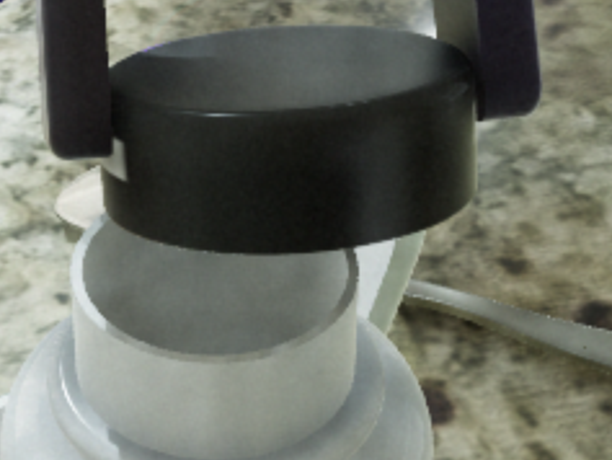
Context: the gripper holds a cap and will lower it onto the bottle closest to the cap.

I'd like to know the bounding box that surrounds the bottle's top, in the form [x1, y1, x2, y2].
[71, 181, 356, 362]

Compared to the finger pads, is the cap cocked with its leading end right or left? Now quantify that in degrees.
Right, 0.1 degrees

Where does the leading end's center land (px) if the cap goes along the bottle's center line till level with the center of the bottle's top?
x=287, y=261

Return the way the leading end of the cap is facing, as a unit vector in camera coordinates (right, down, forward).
[0.08, 0.97, 0.24]

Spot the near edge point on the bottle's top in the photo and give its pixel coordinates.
x=210, y=364

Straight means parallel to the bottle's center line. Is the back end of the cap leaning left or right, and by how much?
Left, 3.9°

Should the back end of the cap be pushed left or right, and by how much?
Right, 3.9°

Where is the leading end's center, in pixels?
x=289, y=194

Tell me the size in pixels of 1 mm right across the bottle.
9.1

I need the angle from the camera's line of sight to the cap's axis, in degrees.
72.2 degrees

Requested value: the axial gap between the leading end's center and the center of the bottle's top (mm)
9.3 mm

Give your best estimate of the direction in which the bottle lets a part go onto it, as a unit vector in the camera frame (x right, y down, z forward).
[0.03, 0.83, 0.55]

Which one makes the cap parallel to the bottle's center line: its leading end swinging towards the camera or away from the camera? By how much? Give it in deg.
Away, 19.4 degrees

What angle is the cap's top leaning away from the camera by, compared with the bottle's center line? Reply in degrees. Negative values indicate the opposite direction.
19.4

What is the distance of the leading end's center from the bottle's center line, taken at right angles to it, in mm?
8.2 mm
